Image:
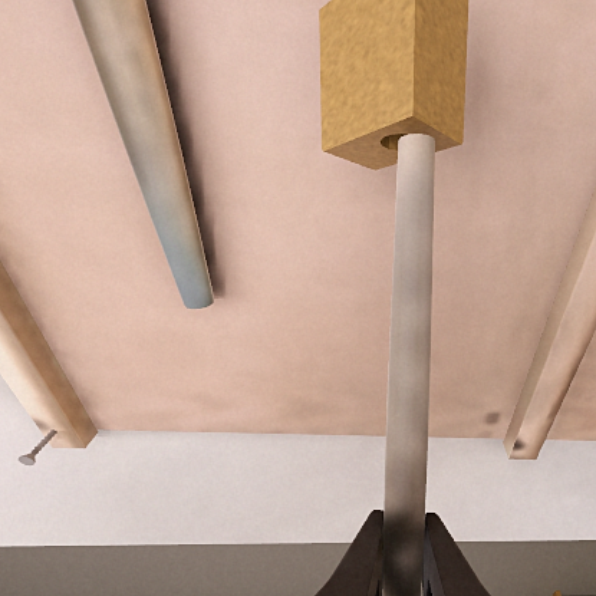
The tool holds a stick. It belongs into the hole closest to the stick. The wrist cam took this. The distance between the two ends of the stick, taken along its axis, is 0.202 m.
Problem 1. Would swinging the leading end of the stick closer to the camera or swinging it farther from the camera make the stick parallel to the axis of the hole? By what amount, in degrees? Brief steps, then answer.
If it were straight, the stick would be seen about 69° from end-on
It's seen about 70° from end-on
Its back end leans 70 - 69 = 1° farther from the camera, so its leading end points closer to the camera
Final answer: 1 deg farther
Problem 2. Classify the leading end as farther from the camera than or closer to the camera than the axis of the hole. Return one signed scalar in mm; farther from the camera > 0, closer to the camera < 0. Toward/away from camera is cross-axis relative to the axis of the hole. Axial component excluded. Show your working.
Leading end at [416, 141], hole at [400, 142]
Gap along the axis ≈ 3.0 mm
Pushed straight in, it lands at [417, 126]
Its miss has a component of 16.1 px closer to the camera
Scale that way ≈ 1.88 px/mm
Offset = 16.1 / 1.88 = 8.6 mm
Final answer: -8.6
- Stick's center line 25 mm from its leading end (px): [413, 259]
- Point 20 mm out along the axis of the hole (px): [399, 229]
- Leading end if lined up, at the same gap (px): [400, 155]
